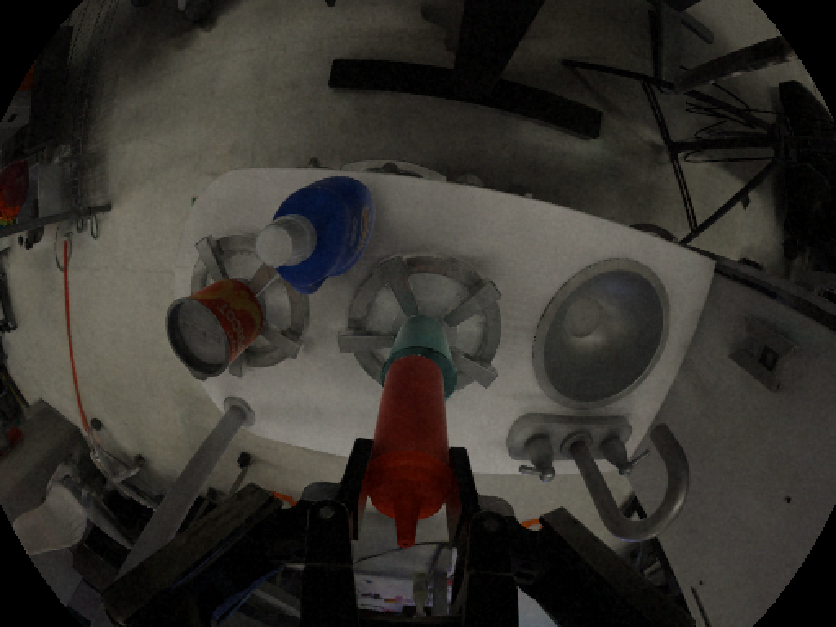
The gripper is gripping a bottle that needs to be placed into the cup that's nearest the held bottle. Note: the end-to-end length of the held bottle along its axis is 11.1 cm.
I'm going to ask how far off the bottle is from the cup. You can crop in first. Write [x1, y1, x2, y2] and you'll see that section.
[260, 240, 590, 570]
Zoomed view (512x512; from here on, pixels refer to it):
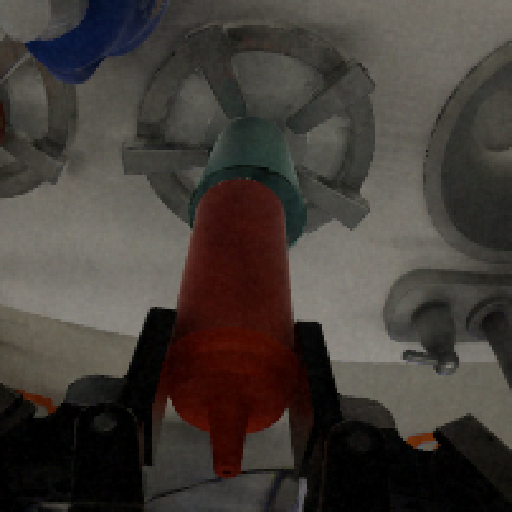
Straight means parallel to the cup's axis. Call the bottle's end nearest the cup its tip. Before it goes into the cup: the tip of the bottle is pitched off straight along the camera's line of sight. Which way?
Away from the lens
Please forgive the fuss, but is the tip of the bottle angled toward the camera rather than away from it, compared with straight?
No
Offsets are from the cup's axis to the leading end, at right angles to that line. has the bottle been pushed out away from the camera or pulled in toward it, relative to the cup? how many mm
pulled in toward the camera, 5.4 mm
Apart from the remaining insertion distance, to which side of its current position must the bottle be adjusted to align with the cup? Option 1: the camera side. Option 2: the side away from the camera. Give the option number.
2
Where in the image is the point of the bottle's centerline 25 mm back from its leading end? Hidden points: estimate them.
(238, 253)
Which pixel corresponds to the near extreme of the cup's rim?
(250, 166)
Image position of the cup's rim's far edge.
(243, 261)
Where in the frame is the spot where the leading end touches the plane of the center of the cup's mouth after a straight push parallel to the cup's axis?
(241, 205)
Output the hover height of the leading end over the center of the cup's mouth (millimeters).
8.5
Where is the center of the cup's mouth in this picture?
(246, 217)
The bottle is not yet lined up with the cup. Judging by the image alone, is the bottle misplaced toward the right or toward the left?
Toward the left
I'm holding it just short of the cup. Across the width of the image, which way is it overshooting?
To the left.
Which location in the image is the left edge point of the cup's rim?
(190, 212)
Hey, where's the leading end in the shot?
(240, 217)
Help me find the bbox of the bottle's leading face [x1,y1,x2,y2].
[195, 177, 284, 253]
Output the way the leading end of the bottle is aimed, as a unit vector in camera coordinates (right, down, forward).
[0.02, -0.31, 0.95]
